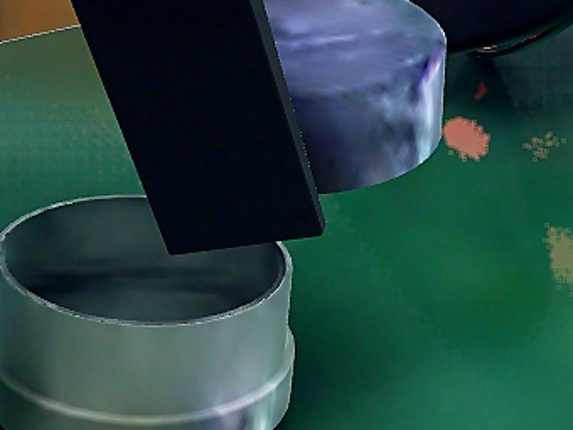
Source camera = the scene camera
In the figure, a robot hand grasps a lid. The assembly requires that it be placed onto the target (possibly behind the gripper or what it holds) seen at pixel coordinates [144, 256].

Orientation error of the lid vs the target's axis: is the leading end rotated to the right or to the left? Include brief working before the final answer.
Leading end at (290, 123)
20 mm back along its center line: (289, 30)
If it were straight, that would be at (298, 28)
The difference has a component of 8.8 px to the left
At about 5.08 px/mm, that's 8.8 / 5.08 = 1.7 mm
Its tail end leans asin(1.7 / 20) = 5° that way, so its leading end points to the right
Answer: right
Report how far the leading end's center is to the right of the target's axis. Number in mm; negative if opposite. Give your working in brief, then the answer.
Leading end at (290, 123), target at (144, 256)
Gap along the axis ≈ 22.4 mm
Pushed straight on, it lands at (281, 222)
Its miss has a component of 134.0 px to the right
Scale that way ≈ 4.95 px/mm
Offset = 134.0 / 4.95 = 27.1 mm
Answer: 27.1
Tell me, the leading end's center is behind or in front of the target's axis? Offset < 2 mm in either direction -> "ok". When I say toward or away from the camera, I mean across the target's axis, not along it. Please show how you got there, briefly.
Leading end at (290, 123), target at (144, 256)
Gap along the axis ≈ 22.4 mm
Pushed straight on, it lands at (281, 222)
Its miss has a component of 43.7 px away from the viewer
Scale that way ≈ 2.13 px/mm
Offset = 43.7 / 2.13 = 20.5 mm
Answer: behind
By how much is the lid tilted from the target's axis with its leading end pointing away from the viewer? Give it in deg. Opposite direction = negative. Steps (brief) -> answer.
If it were straight, the lid would be seen about 69° from end-on
It's seen about 64° from end-on
Its tail end leans 69 - 64 = 5° toward the viewer, so its leading end points away from the viewer
Answer: 5
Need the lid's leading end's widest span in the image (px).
305
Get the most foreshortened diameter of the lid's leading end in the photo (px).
134
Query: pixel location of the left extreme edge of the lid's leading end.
(136, 122)
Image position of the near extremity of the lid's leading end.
(292, 195)
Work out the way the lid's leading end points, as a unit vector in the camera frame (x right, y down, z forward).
[-0.05, 0.84, 0.54]
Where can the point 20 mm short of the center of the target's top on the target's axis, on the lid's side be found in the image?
(148, 162)
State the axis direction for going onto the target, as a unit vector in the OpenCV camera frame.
[-0.13, 0.87, 0.47]
